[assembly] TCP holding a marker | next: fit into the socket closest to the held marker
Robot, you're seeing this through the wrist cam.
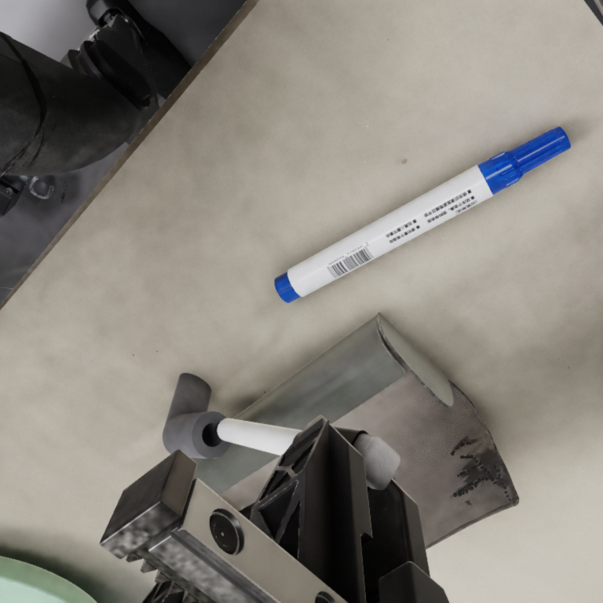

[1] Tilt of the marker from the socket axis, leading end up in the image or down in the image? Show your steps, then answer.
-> Leading end at (222, 428)
50 mm back along its center line: (275, 439)
If it were straight, that would be at (287, 425)
The difference has a component of 13.6 px down in the image
At about 2.96 px/mm, that's 13.6 / 2.96 = 4.6 mm
Its tail end leans asin(4.6 / 50) = 5° that way, so its leading end points up in the image
=> up
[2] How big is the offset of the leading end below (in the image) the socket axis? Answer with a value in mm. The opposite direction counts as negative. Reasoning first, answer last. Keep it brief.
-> Leading end at (222, 428), socket at (212, 434)
Gap along the axis ≈ 2.7 mm
Pushed straight in, it lands at (219, 428)
Its miss has a component of 5.8 px up in the image
Scale that way ≈ 2.43 px/mm
Offset = 5.8 / 2.43 = 2.4 mm
=> -2.4
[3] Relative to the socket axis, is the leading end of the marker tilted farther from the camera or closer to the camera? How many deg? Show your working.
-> Leading end at (222, 428)
50 mm back along its center line: (275, 439)
If it were straight, that would be at (287, 425)
The difference has a component of 12.5 px closer to the camera
At about 2.44 px/mm, that's 12.5 / 2.44 = 5.1 mm
Its tail end leans asin(5.1 / 50) = 6° that way, so its leading end points farther from the camera
=> farther, 6°
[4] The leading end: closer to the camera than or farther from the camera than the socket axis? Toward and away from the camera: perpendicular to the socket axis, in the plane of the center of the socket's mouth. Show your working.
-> Leading end at (222, 428), socket at (212, 434)
Gap along the axis ≈ 2.7 mm
Pushed straight in, it lands at (219, 428)
Its miss has a component of 7.1 px farther from the camera
Scale that way ≈ 2.16 px/mm
Offset = 7.1 / 2.16 = 3.3 mm
=> farther
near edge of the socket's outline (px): (201, 435)
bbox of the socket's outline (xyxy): [202, 422, 223, 446]
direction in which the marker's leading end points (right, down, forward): [-0.48, 0.12, 0.87]
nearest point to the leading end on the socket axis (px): (215, 434)
